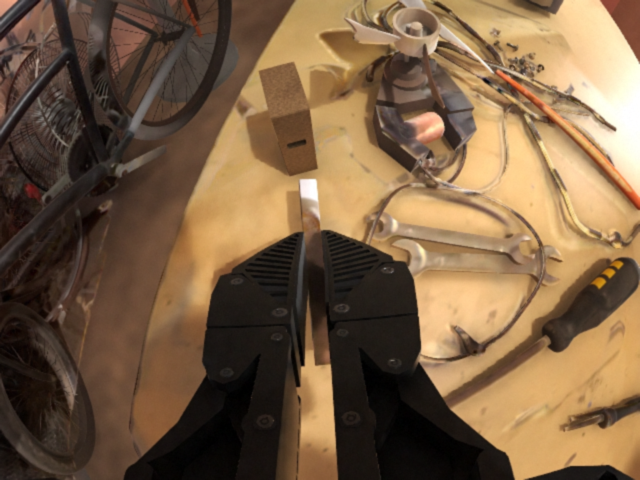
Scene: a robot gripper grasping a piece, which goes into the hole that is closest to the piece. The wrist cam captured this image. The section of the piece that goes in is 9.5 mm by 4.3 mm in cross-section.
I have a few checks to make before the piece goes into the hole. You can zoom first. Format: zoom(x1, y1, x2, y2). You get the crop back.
zoom(260, 100, 400, 240)
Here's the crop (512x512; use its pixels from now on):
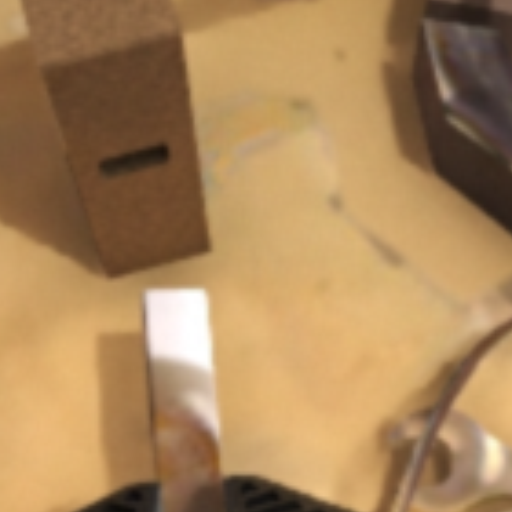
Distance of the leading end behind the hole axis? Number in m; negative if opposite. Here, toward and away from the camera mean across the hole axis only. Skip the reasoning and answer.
0.0063
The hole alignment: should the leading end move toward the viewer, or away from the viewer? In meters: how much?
toward, 0.0063 m
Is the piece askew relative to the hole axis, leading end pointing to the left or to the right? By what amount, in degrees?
right, 10°
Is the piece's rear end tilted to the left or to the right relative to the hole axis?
left
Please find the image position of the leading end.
[173, 295]
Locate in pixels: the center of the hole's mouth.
[134, 161]
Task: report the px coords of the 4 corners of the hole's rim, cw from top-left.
[97, 161], [167, 142], [171, 161], [102, 180]
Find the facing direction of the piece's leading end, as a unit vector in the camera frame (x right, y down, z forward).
[-0.09, -0.97, 0.24]
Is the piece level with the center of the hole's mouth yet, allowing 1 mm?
no
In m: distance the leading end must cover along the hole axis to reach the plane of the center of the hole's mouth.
0.0204 m
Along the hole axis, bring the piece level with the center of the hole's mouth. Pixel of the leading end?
[140, 182]
